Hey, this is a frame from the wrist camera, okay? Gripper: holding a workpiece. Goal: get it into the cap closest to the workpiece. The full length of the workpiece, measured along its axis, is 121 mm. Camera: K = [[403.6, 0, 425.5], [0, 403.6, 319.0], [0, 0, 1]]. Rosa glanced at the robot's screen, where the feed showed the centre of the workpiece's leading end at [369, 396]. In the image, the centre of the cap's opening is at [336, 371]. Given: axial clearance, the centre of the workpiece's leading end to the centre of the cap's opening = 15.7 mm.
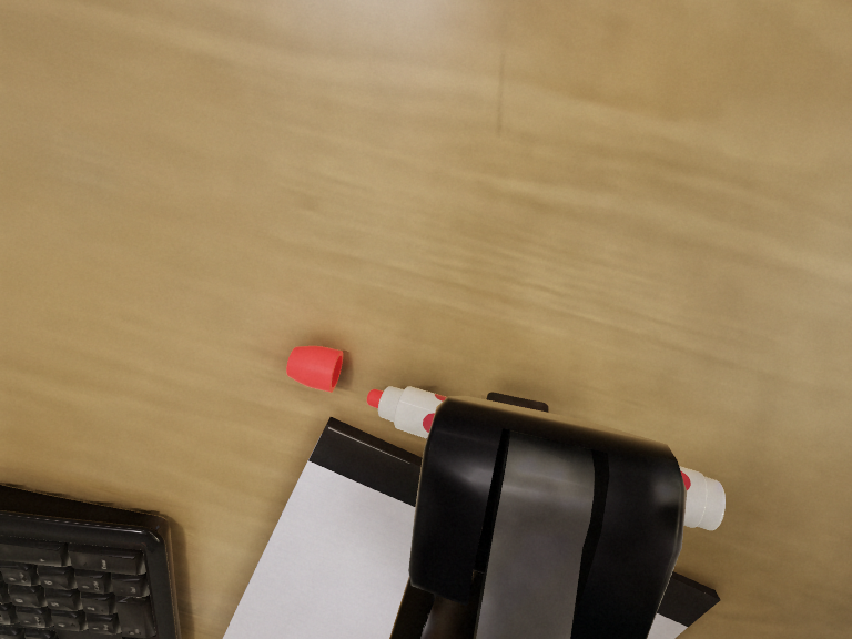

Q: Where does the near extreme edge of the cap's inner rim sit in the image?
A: [333, 370]
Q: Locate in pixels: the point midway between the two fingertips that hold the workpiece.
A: [513, 428]
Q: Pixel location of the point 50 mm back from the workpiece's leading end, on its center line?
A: [490, 434]
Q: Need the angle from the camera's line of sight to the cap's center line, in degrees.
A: 79°
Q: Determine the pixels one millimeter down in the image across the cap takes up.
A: 2.5
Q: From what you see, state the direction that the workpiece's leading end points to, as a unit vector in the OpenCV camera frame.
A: [-0.92, -0.22, 0.31]
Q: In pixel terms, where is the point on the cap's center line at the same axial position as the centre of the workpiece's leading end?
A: [373, 379]
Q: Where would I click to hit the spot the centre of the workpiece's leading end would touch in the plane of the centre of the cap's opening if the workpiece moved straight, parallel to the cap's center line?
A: [331, 387]
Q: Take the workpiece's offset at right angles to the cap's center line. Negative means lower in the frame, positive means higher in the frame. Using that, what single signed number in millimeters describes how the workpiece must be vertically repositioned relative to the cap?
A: +7 mm
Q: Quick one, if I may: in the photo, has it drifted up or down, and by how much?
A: Down, 7 mm
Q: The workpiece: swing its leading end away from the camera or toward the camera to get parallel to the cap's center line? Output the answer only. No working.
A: Toward
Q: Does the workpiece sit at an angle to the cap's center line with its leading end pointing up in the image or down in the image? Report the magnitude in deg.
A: Up, 4°
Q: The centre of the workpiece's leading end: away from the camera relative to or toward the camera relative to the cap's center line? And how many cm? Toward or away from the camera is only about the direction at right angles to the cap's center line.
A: Can't tell exactly from this view: somewhere between 1.0 cm toward and 0.1 cm away. I'd look again from closer, or from another side.
